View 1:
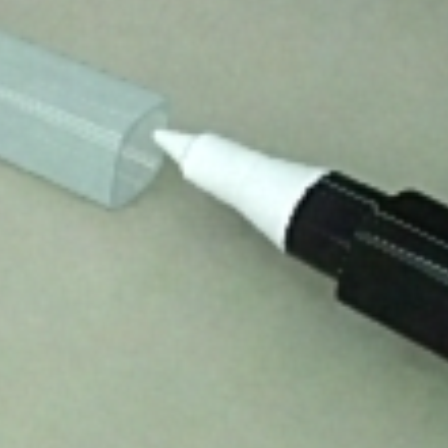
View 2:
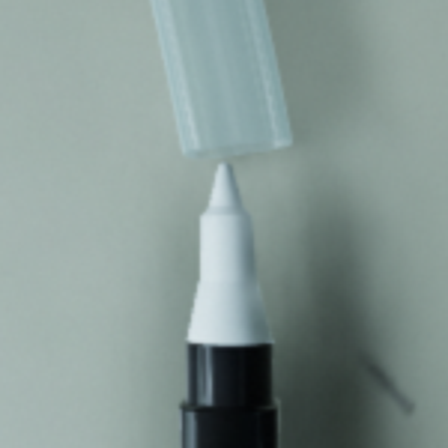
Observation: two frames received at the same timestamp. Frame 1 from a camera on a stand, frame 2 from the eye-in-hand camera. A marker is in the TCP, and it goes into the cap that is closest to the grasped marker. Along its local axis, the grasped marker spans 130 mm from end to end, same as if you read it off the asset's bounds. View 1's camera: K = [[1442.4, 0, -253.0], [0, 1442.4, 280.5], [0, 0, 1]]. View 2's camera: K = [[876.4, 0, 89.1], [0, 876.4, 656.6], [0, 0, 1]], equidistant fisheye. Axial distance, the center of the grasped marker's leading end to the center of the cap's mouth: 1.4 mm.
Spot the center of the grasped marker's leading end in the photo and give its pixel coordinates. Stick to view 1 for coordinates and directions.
(153, 132)
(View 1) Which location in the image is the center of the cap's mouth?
(142, 153)
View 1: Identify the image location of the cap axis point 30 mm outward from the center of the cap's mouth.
(447, 284)
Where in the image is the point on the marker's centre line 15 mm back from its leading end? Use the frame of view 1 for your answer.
(289, 201)
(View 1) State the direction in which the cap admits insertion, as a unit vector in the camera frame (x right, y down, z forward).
[-0.72, -0.42, 0.55]
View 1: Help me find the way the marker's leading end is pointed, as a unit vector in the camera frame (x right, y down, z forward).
[-0.62, -0.47, 0.63]
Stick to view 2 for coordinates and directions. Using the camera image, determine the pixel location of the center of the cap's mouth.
(239, 149)
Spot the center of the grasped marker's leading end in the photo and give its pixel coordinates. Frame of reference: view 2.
(224, 161)
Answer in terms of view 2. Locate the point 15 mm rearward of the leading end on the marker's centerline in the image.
(229, 316)
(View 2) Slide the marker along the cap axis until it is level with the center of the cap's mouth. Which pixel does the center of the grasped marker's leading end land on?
(222, 147)
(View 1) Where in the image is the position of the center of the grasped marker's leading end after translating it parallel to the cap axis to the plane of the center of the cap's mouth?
(140, 127)
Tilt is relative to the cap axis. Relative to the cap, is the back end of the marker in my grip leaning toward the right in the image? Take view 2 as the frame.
No
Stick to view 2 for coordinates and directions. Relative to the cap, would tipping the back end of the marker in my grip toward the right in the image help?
Yes
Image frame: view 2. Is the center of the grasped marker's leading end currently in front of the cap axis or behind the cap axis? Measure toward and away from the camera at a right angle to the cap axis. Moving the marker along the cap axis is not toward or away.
in front
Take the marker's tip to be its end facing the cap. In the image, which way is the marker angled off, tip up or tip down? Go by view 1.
Tip up
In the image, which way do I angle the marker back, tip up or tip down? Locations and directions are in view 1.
Tip down
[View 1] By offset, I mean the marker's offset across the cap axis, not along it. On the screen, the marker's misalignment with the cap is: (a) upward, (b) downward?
(a) upward
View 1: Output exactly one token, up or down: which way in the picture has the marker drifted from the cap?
up
